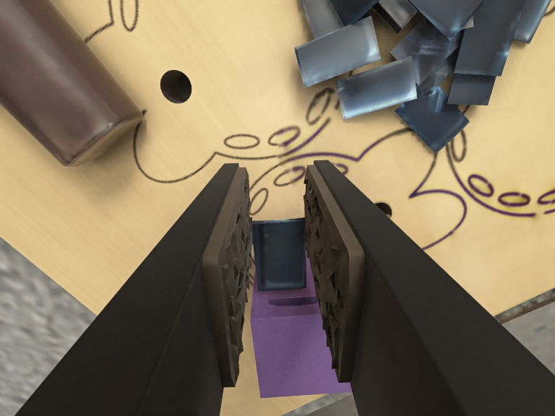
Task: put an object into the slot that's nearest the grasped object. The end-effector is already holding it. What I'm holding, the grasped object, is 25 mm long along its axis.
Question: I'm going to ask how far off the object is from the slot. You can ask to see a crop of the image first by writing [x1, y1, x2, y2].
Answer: [210, 200, 370, 360]
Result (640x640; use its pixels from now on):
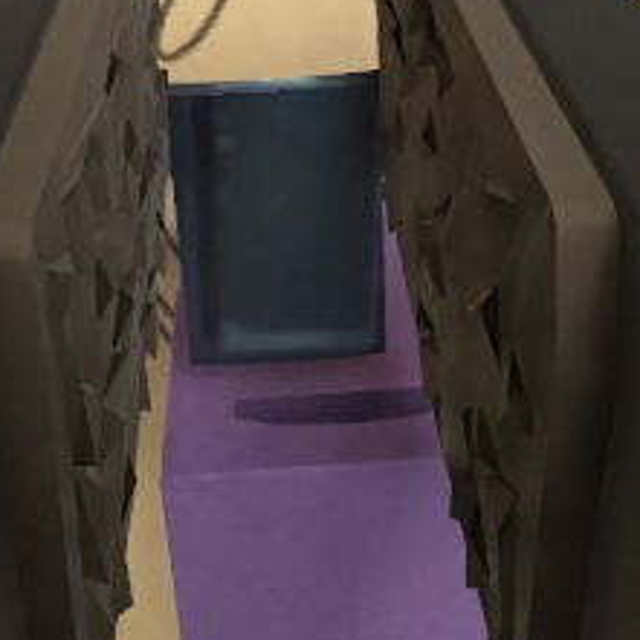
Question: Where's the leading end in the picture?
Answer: (288, 357)
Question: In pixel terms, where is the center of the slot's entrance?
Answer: (347, 407)
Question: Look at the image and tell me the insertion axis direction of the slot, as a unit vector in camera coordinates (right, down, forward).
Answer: [0.06, 0.92, 0.39]
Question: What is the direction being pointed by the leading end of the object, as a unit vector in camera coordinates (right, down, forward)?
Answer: [0.06, 0.92, 0.40]
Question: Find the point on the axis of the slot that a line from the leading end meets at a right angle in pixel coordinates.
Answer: (346, 383)
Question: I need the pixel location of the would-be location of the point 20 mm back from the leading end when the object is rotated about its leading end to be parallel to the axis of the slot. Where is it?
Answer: (272, 136)
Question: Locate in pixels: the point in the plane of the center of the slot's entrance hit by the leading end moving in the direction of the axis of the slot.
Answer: (290, 381)
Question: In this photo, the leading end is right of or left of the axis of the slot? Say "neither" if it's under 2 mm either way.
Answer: left
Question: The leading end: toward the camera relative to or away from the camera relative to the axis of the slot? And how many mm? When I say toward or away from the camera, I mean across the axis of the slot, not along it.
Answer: away, 3.4 mm
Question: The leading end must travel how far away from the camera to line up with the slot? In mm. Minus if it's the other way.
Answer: -3.4
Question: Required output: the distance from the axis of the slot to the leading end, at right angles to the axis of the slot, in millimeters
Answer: 5.6 mm
